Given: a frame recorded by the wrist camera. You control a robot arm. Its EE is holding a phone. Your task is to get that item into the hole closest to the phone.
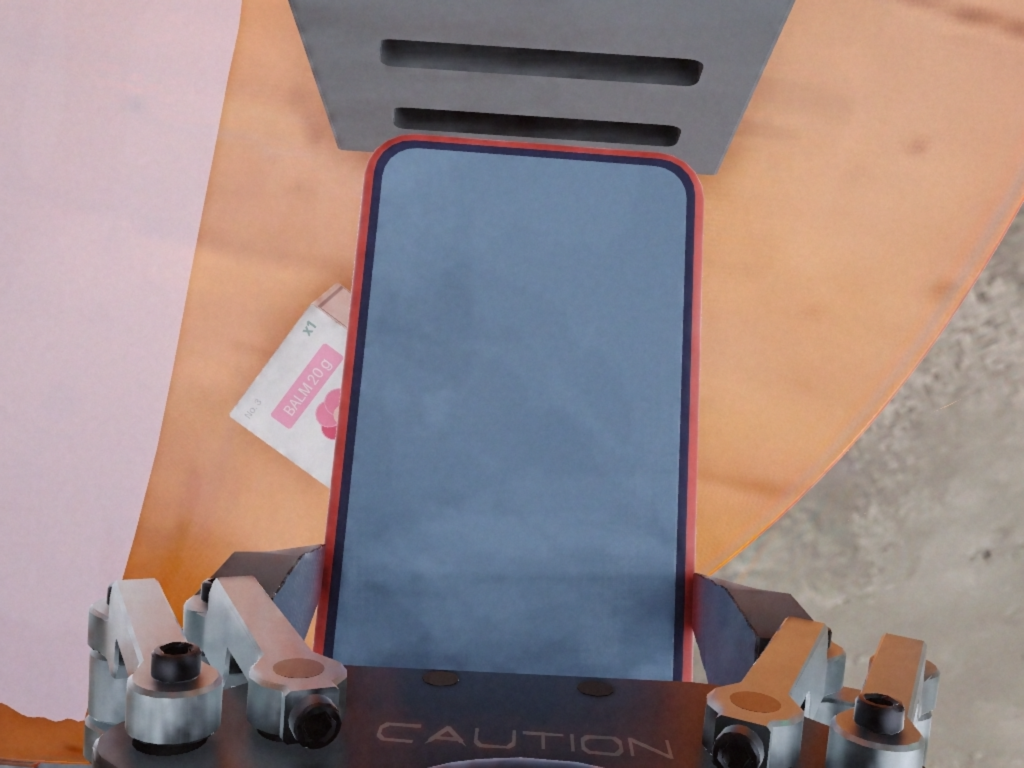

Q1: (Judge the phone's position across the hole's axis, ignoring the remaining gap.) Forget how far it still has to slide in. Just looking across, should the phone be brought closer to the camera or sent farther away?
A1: farther away
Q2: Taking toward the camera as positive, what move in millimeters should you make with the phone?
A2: -6 mm
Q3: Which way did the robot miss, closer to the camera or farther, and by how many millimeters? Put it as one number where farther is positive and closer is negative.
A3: -6 mm
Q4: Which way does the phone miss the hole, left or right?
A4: right
